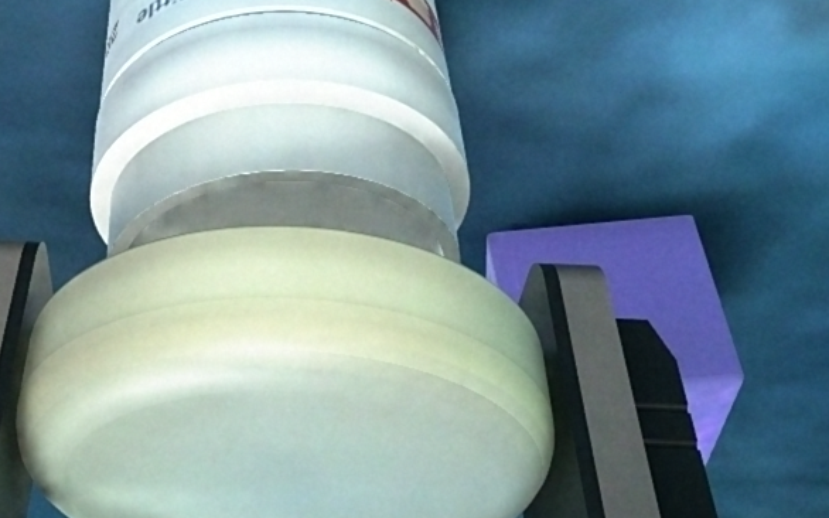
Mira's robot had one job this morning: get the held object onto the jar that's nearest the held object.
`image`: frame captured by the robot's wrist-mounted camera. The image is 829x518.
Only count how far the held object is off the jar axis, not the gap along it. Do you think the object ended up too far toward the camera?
Yes
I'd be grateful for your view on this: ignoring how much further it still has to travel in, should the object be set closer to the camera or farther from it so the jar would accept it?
farther
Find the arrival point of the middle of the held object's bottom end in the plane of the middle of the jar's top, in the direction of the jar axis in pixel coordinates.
(277, 236)
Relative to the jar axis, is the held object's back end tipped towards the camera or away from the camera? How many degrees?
1° towards
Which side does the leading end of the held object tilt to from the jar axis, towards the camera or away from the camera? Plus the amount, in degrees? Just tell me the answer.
1° away
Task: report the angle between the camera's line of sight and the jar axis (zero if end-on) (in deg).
57
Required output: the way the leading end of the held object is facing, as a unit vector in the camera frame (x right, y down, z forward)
[0.05, -0.76, 0.64]
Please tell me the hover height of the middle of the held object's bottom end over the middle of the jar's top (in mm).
18.0
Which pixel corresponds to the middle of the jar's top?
(282, 279)
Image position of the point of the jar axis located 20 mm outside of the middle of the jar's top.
(289, 427)
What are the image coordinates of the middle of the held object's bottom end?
(283, 371)
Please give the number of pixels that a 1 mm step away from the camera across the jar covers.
4.4
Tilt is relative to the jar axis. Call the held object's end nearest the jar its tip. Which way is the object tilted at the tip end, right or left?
Right
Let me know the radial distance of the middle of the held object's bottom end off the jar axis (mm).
9.5
